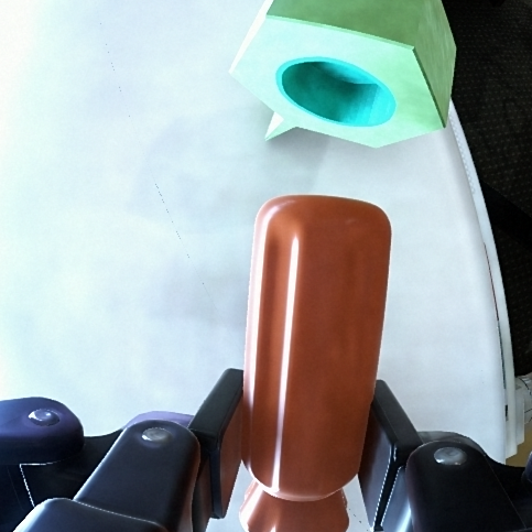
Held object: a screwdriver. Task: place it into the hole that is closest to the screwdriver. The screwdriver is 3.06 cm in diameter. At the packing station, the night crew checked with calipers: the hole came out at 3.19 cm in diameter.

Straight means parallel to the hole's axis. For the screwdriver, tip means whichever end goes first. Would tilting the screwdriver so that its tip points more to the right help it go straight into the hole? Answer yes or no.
yes
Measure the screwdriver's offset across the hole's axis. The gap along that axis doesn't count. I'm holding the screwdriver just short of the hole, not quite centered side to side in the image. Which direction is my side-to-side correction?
Leftward.
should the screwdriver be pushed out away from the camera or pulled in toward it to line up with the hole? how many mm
pushed out away from the camera, 9 mm
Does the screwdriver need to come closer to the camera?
No.
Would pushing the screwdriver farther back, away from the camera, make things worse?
No
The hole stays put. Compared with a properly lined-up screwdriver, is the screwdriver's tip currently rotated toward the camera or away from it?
The tip is rotated 3° toward the camera.
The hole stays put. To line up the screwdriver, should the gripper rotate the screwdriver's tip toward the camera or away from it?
Rotate the tip 3° away from the camera.
